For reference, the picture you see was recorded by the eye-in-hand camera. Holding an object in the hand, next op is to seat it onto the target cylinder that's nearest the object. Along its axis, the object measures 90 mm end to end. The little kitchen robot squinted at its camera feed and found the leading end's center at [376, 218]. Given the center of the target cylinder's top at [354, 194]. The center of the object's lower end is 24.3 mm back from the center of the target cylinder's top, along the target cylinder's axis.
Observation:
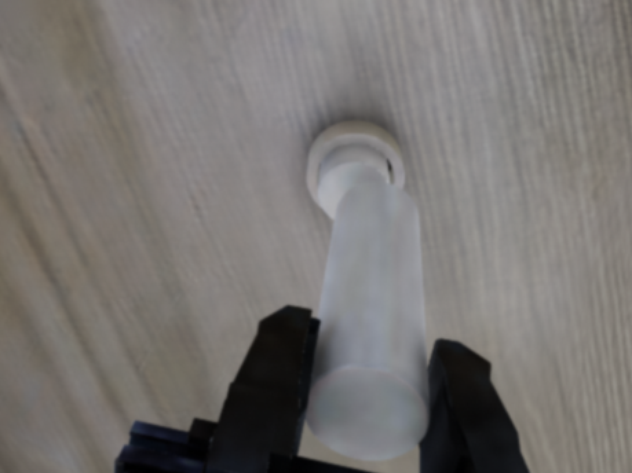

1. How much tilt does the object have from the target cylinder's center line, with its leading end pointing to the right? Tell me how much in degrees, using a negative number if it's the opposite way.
4
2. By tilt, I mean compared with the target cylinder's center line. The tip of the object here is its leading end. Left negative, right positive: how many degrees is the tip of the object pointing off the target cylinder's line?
4°
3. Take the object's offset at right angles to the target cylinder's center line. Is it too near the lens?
Yes
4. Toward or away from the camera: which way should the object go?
Away from the camera
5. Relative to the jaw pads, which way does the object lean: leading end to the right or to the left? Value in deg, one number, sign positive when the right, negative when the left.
1
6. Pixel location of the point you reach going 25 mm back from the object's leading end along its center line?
[374, 257]
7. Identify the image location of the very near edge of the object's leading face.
[375, 181]
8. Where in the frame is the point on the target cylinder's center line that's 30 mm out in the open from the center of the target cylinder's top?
[355, 235]
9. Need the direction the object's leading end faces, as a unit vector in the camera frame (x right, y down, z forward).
[0.15, -0.37, 0.92]
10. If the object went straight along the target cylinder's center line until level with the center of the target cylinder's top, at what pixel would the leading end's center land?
[374, 186]
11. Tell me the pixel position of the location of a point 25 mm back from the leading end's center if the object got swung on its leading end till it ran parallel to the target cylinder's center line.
[380, 257]
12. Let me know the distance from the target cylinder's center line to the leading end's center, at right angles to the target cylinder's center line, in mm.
8.6
